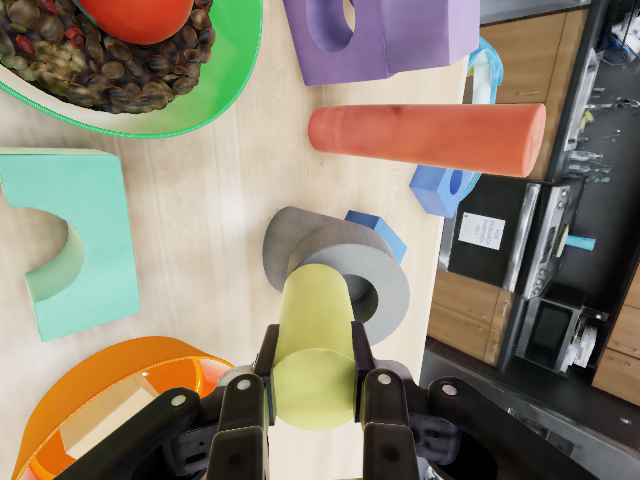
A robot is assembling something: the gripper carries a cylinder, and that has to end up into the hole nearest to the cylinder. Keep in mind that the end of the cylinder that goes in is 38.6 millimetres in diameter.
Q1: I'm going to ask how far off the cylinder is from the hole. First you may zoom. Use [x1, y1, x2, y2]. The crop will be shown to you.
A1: [210, 190, 440, 420]
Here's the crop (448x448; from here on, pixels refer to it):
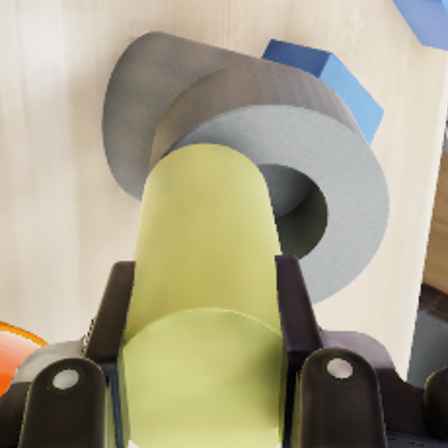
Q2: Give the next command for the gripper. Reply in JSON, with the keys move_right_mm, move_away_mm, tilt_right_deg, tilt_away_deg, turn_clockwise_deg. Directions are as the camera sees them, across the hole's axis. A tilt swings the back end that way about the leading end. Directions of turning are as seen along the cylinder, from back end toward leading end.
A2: {"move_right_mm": 18.2, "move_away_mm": 12.2, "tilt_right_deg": 0, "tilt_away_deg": 3, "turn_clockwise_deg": 0}
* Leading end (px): (206, 200)
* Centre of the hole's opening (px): (266, 218)
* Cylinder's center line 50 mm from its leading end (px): (206, 309)
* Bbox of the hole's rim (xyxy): [205, 164, 328, 269]
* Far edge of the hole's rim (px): (269, 269)
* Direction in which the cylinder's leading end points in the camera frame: [-0.01, -0.34, 0.94]
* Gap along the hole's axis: 6 mm
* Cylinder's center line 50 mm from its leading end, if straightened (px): (207, 318)
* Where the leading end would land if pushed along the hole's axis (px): (205, 191)
